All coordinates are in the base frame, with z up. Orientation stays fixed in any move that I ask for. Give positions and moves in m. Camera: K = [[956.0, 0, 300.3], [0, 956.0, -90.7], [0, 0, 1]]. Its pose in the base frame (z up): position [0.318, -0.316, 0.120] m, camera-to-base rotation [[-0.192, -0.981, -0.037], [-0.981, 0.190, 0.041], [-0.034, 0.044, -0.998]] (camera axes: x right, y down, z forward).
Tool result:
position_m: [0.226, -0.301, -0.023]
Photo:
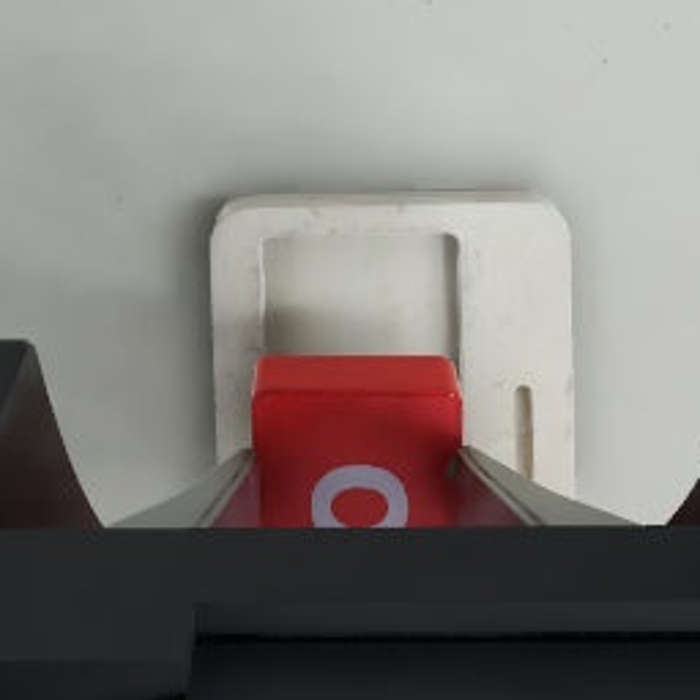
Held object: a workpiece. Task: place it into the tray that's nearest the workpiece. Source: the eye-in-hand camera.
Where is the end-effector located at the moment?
[0.226, -0.301, -0.023]
